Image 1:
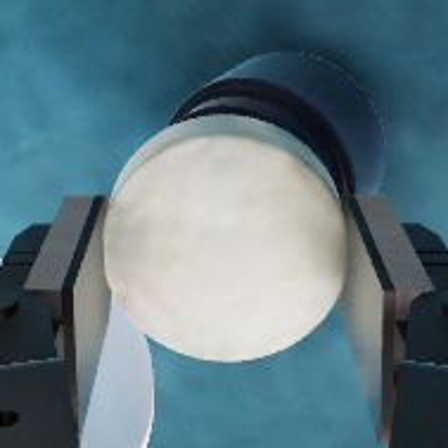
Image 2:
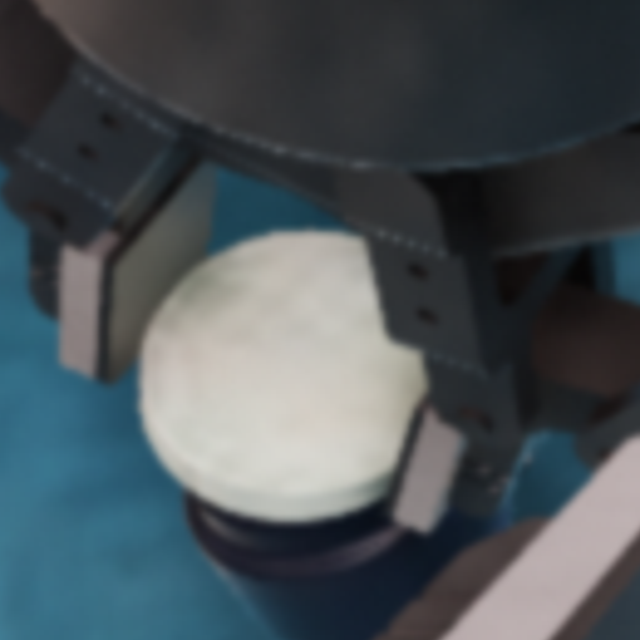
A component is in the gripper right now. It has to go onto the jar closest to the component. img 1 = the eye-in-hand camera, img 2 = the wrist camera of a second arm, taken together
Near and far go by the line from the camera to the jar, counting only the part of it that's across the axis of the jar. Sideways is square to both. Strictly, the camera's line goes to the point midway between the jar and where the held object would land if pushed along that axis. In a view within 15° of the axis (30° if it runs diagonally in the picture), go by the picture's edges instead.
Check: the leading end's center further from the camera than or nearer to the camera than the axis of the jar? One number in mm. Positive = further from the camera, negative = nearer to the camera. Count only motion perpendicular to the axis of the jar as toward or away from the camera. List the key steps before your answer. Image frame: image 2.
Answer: Image 2: leading end at (303, 387), jar at (305, 420)
Image 1: leading end at (224, 224), jar at (230, 200)
Let g be the gap along the axis, d the offset away from image 2's camera, and s the offset to the right in image 2
s ≈ 1.9 mm
In image 2 it looks 4.3 mm out along the axis: 0.64 g + 0.77 d = 4.3
In image 1 it looks 2.2 mm across the axis (down is positive): -0.99 d - 0.14 s = 2.2
Solving: g = 9.7 mm, d = -2.5 mm
Answer: -2.5

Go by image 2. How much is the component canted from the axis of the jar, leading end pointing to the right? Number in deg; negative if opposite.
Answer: -13

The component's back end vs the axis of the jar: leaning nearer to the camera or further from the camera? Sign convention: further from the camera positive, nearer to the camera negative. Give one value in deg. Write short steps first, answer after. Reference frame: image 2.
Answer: Leading end at (303, 387)
10 mm back along its center line: (307, 359)
If it were straight, that would be at (278, 347)
The difference has a component of 19.4 px nearer to the camera
At about 5.51 px/mm, that's 19.4 / 5.51 = 3.5 mm
Its back end leans asin(3.5 / 10) = 20° that way, so its leading end points further from the camera
Answer: -20
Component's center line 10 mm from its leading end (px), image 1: (224, 252)
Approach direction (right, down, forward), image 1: [0.46, -0.20, 0.86]
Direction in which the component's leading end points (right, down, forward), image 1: [0.05, -0.23, 0.97]
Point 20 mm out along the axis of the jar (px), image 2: (257, 341)
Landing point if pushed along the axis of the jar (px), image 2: (325, 424)
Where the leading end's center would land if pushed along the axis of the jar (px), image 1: (246, 202)

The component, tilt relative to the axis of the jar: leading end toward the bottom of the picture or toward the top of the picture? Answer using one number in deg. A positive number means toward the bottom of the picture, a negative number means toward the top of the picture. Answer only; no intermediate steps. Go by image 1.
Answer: -19

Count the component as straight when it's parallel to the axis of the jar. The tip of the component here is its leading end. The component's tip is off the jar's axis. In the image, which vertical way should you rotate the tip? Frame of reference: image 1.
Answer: Down

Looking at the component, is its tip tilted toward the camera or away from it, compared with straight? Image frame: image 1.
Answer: away
